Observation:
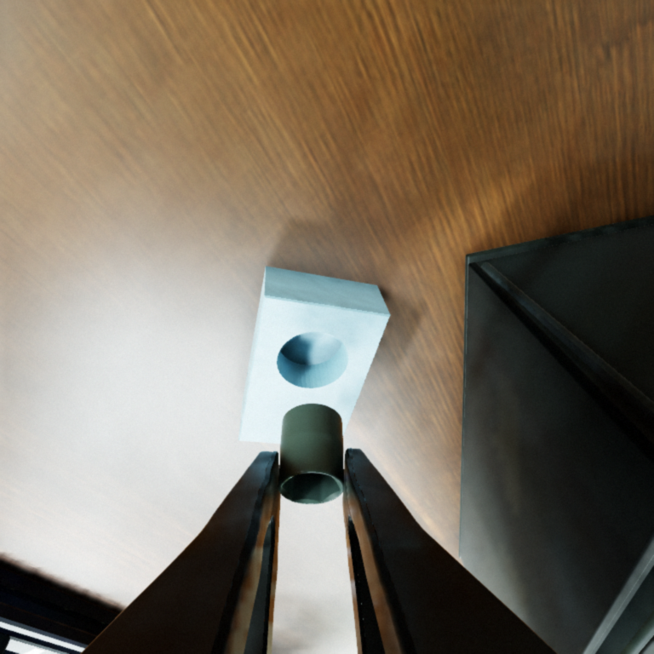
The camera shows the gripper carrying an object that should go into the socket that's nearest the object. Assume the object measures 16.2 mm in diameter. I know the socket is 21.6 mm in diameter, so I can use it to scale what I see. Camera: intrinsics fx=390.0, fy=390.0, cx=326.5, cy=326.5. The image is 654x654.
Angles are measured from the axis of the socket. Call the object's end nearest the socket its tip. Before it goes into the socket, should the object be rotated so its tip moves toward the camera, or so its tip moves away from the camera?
It should be rotated so its tip moves away from the camera.

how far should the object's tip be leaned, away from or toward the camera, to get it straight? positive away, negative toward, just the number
+5°

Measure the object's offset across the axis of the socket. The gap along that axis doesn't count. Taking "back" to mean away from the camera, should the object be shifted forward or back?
forward

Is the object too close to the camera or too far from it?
Too far

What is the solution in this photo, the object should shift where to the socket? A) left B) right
B

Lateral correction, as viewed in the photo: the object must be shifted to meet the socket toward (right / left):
Right

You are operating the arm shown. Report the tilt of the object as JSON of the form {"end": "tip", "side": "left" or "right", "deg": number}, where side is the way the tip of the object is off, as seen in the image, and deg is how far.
{"end": "tip", "side": "right", "deg": 5}

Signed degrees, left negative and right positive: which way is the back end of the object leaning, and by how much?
-5°
